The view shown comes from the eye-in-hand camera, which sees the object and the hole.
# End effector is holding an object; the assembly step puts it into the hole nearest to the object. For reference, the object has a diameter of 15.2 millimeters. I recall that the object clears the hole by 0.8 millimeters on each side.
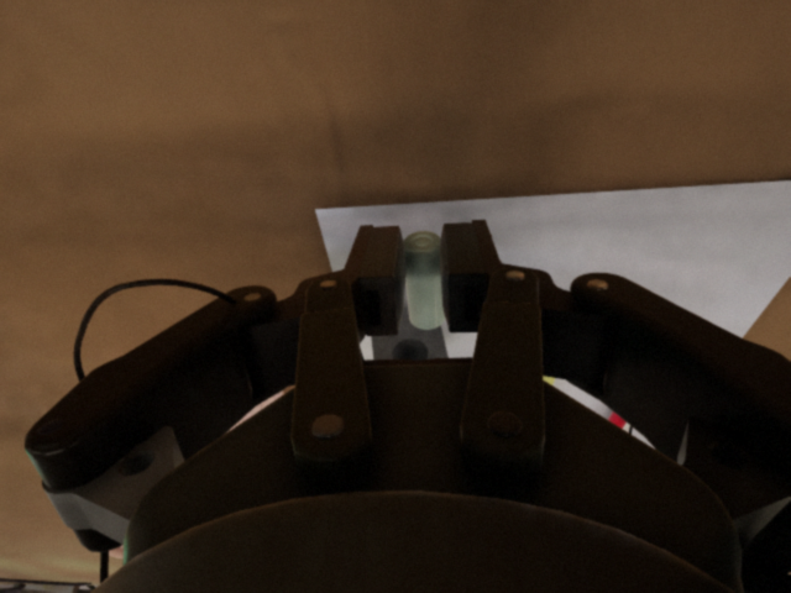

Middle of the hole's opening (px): (410, 353)
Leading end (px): (427, 317)
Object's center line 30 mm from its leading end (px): (423, 260)
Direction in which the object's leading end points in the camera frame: [0.09, 0.74, 0.66]
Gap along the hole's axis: 26 mm
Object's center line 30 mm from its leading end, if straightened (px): (424, 266)
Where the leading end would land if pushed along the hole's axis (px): (429, 352)

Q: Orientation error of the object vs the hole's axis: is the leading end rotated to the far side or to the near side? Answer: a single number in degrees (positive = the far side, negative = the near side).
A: -7

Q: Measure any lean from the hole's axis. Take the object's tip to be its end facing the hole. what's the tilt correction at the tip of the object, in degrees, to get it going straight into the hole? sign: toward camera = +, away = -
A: -7°

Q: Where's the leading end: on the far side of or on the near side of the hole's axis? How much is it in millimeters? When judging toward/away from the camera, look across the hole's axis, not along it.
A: Near side, 1 mm

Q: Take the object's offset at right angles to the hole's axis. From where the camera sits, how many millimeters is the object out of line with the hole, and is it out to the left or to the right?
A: 9 mm, to the right

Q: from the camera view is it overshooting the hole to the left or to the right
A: to the right
